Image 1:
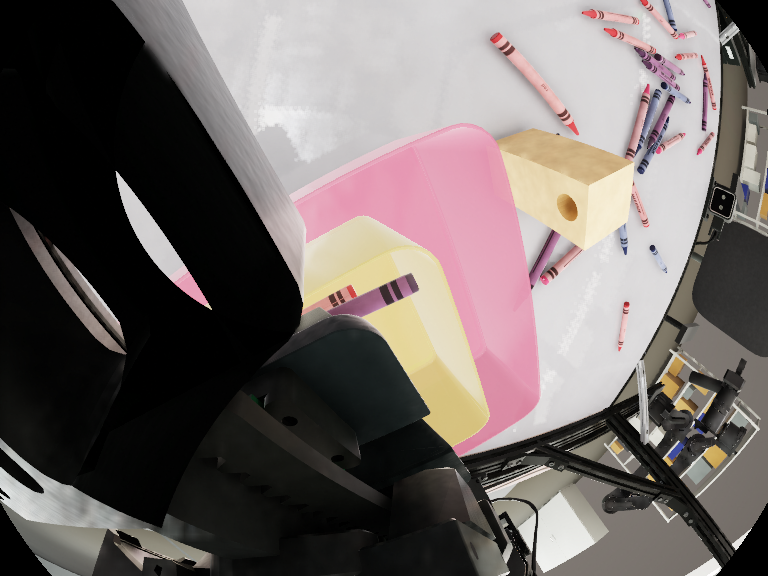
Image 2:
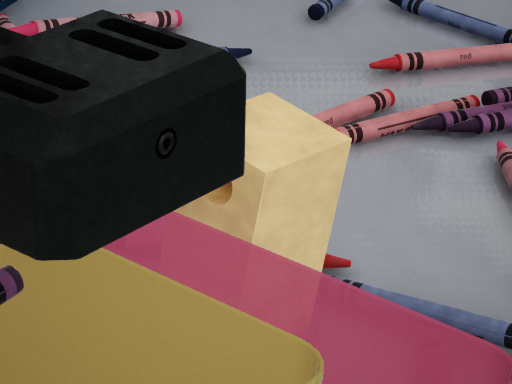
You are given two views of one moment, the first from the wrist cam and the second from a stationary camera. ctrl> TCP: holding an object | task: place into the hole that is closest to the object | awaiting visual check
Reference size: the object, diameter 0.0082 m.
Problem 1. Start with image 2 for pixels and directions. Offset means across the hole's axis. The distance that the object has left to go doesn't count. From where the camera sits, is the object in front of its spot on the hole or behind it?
behind
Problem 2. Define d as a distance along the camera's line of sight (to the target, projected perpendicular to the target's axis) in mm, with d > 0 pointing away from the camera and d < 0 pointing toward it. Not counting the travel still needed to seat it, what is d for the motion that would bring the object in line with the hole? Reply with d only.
-2
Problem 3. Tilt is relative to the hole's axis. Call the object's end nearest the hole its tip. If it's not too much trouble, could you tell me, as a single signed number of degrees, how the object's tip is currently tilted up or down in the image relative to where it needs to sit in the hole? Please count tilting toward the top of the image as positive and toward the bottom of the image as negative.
+9°
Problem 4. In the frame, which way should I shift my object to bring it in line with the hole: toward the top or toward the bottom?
top
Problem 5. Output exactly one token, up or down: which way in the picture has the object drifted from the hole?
down
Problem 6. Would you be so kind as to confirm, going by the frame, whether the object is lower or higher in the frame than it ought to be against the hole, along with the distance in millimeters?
Lower, 4 mm
